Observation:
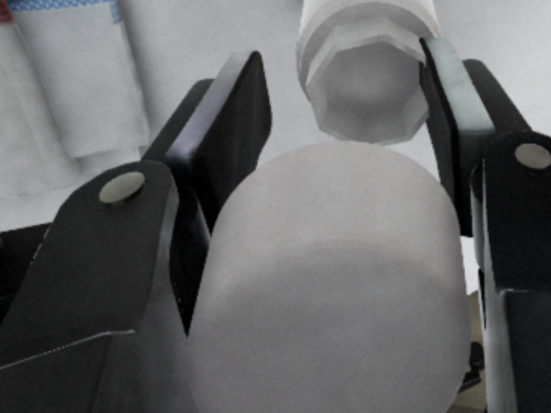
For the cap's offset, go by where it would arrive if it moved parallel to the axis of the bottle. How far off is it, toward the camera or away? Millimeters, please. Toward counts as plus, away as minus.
-3.0 mm
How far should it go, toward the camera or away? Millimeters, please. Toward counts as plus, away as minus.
+3.0 mm
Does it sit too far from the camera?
Yes.
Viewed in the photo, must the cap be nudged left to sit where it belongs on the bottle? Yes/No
No
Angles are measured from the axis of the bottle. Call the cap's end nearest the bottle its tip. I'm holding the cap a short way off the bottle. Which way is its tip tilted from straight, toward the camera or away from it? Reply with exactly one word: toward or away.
away
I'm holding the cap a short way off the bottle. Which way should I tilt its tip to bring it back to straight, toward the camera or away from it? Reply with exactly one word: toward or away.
toward
